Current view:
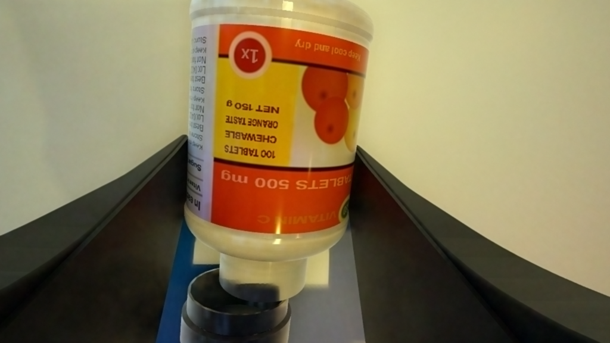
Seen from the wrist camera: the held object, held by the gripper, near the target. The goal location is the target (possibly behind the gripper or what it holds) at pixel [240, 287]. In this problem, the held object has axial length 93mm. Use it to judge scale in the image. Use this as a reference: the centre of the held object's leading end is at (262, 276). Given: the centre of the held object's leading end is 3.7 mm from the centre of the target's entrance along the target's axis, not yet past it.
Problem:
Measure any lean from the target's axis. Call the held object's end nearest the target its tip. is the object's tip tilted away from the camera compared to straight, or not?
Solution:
yes
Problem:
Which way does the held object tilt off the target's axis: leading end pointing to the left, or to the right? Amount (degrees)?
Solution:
right, 1 degree
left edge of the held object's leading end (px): (219, 275)
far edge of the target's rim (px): (243, 267)
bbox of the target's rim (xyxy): [190, 267, 287, 313]
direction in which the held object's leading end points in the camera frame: [-0.10, 0.97, 0.21]
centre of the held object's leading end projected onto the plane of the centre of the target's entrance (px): (262, 286)
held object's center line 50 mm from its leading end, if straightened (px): (276, 144)
